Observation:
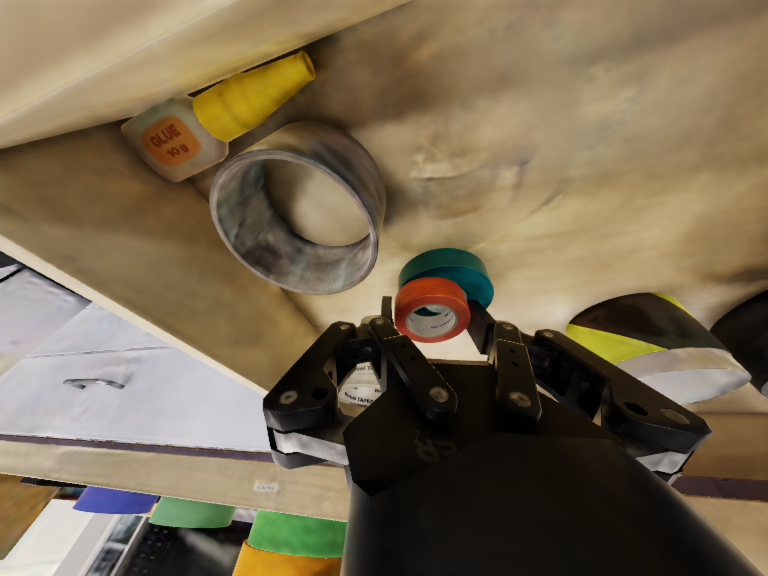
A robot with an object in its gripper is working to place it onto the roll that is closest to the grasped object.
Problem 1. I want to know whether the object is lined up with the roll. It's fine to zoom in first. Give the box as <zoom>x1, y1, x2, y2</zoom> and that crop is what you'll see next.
<zoom>320, 210, 520, 410</zoom>
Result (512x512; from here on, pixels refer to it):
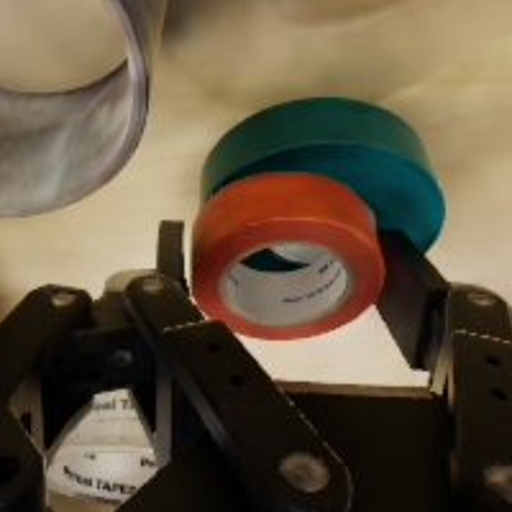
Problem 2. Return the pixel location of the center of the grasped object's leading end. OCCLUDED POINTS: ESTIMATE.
(279, 236)
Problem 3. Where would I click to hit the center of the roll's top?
(317, 232)
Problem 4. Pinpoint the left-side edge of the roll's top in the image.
(199, 242)
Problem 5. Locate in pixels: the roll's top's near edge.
(311, 143)
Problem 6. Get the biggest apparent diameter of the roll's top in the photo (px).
248 px
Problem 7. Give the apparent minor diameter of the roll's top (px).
155 px
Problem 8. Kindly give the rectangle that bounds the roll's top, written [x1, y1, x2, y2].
[198, 142, 444, 299]
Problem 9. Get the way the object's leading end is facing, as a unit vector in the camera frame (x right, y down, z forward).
[0.05, -0.67, 0.74]
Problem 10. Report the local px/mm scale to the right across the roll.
3.4
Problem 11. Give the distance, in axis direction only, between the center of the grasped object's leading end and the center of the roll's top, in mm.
4.3 mm
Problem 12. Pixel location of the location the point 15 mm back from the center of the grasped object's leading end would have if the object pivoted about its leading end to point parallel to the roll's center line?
(282, 278)
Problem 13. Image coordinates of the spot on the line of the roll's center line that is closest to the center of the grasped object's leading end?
(318, 243)
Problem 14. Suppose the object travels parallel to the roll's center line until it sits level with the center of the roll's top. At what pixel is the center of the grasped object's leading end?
(278, 225)
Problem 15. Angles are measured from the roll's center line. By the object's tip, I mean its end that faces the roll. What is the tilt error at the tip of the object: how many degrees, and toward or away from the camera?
4° away from the camera
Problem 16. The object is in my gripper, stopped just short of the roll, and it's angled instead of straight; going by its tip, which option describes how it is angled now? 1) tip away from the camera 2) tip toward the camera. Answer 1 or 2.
1
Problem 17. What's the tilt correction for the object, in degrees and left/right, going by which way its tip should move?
3° right
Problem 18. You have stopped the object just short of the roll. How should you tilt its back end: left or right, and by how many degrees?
Left, 3°
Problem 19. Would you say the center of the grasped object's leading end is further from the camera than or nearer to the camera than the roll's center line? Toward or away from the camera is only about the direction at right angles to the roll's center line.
nearer
